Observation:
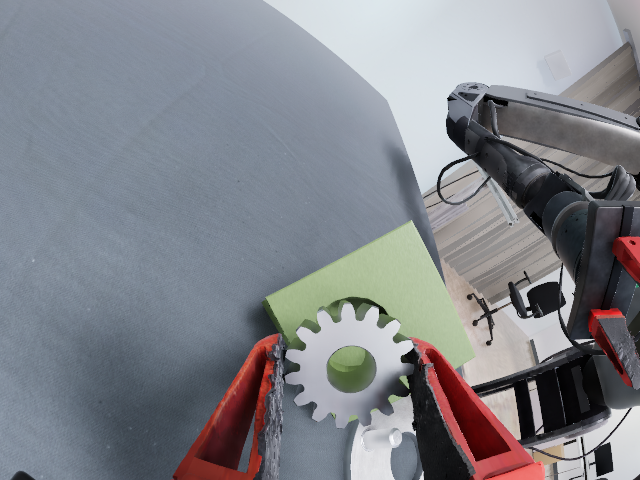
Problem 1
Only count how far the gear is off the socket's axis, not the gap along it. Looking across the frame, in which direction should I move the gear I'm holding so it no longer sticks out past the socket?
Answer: To the right.

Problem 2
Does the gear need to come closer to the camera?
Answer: No.

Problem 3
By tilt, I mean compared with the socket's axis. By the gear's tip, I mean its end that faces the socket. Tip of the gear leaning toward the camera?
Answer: No

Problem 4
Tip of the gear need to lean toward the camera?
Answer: Yes

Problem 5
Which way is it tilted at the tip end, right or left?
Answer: left

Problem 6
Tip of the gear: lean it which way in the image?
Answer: Right
